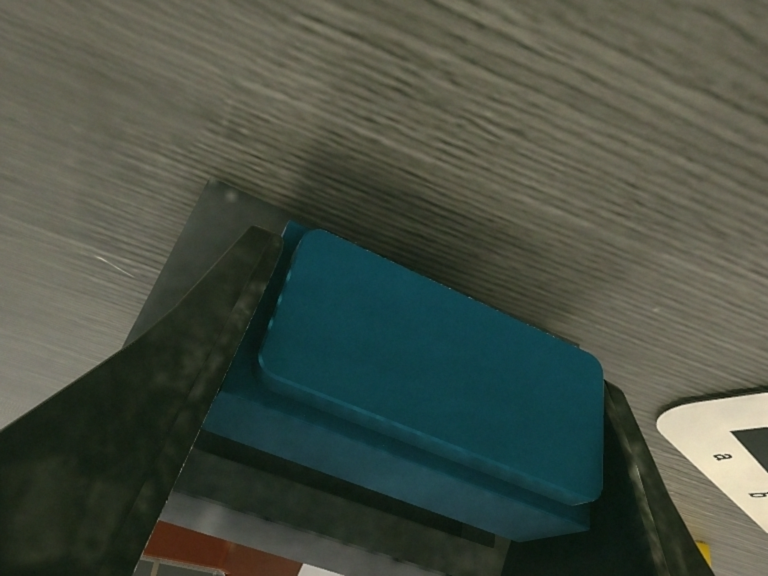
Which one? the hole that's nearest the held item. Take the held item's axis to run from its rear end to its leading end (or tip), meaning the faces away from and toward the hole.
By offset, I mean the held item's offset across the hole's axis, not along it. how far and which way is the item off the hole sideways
2.8 mm left
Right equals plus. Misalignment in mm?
-2.8 mm
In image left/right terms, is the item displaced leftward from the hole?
Yes
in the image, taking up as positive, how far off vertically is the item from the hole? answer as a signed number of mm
-1.9 mm
